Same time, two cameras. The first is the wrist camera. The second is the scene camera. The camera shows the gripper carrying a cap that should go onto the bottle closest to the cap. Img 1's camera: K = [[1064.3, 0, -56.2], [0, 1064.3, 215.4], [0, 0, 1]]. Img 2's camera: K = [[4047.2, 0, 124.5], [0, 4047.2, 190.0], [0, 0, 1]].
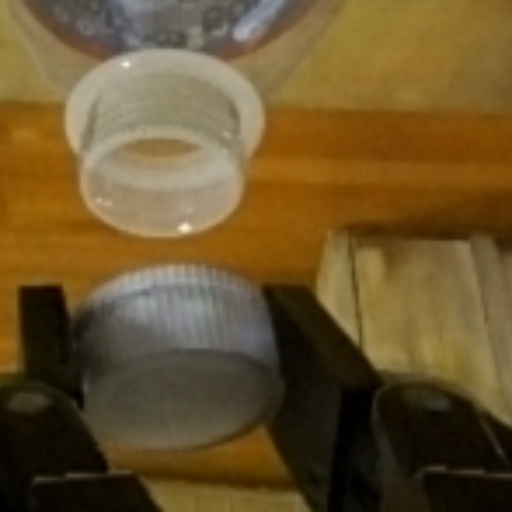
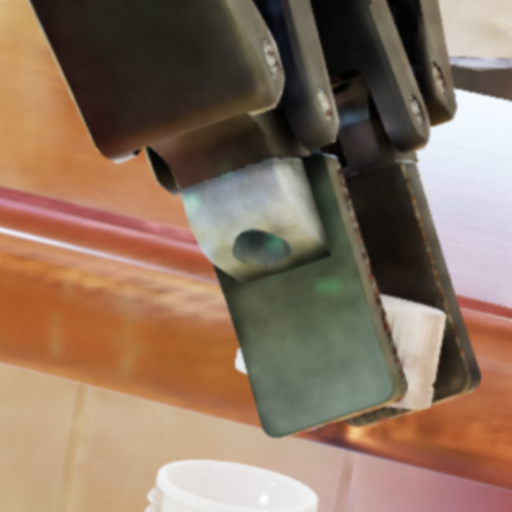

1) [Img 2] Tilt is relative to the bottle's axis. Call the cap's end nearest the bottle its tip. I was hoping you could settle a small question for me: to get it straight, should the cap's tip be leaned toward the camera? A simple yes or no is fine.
No

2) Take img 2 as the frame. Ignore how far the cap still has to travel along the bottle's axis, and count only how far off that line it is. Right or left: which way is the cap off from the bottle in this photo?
It's off to the right.
